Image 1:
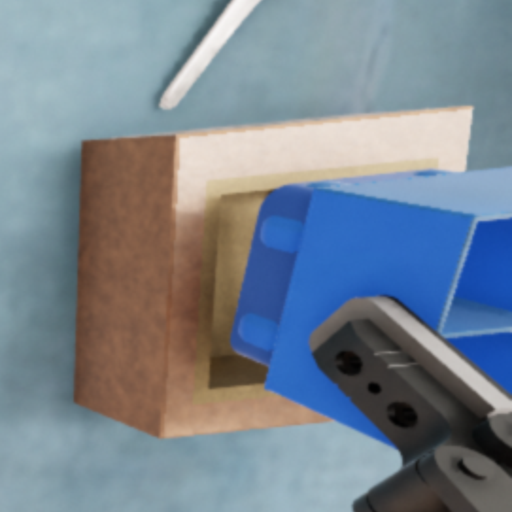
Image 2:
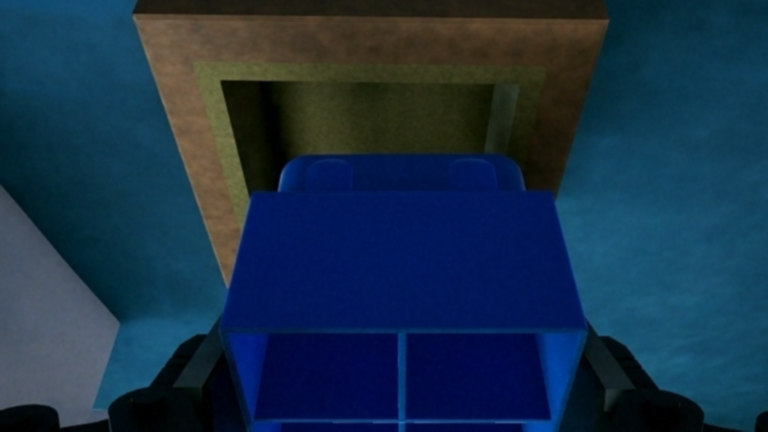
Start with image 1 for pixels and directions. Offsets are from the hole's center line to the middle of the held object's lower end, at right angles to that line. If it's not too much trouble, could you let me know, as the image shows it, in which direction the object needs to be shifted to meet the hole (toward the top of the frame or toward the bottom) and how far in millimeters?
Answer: Toward the bottom of the frame, 6.9 mm
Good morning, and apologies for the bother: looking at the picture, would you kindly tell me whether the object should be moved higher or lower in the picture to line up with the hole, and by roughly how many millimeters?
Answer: Lower, by 6.9 mm
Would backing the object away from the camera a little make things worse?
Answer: No
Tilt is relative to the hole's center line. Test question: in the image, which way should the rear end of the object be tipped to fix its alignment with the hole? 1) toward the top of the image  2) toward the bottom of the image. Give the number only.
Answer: 1
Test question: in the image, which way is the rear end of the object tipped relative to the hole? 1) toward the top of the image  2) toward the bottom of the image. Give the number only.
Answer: 2
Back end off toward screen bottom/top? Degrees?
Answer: Toward screen bottom, 9°
